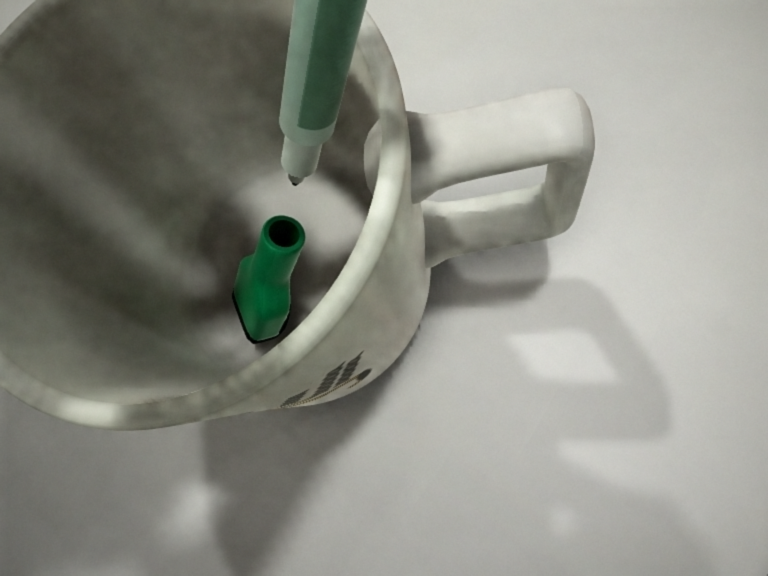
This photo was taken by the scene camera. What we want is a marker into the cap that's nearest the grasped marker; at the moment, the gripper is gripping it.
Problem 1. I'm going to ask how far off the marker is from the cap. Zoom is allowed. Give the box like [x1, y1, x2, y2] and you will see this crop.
[160, 70, 370, 280]
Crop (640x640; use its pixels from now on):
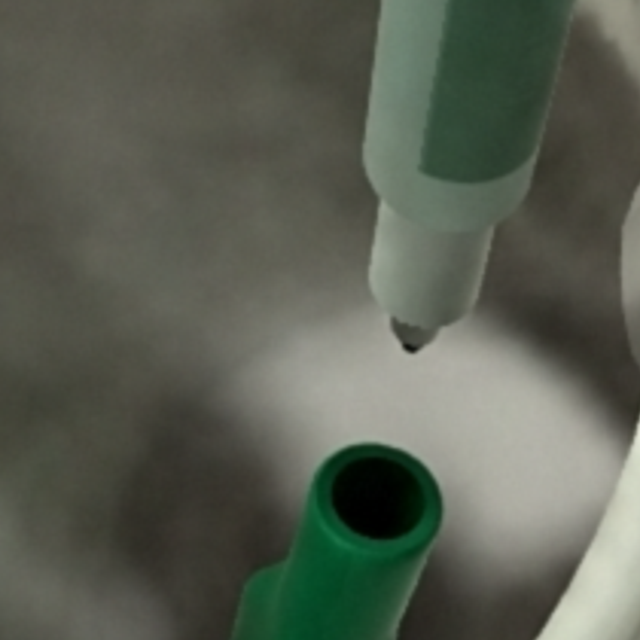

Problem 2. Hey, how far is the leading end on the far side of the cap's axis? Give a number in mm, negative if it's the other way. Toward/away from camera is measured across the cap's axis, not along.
-1.1

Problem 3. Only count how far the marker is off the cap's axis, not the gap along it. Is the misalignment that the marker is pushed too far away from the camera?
No

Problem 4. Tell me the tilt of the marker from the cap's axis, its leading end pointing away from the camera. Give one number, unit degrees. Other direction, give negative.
4

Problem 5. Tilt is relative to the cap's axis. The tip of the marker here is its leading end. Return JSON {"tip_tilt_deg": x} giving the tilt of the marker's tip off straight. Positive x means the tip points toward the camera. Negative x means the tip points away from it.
{"tip_tilt_deg": -4}

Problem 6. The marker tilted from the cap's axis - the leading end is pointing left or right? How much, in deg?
right, 4 degrees

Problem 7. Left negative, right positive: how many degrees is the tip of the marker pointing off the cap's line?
4°

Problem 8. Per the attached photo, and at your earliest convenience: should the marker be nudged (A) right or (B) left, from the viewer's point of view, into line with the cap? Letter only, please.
A
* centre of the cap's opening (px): (378, 498)
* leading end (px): (410, 348)
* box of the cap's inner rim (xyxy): [331, 457, 425, 540]
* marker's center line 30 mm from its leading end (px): (466, 69)
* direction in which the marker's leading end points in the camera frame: [-0.21, 0.38, 0.90]
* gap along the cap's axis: 21.4 mm
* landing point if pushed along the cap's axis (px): (357, 504)
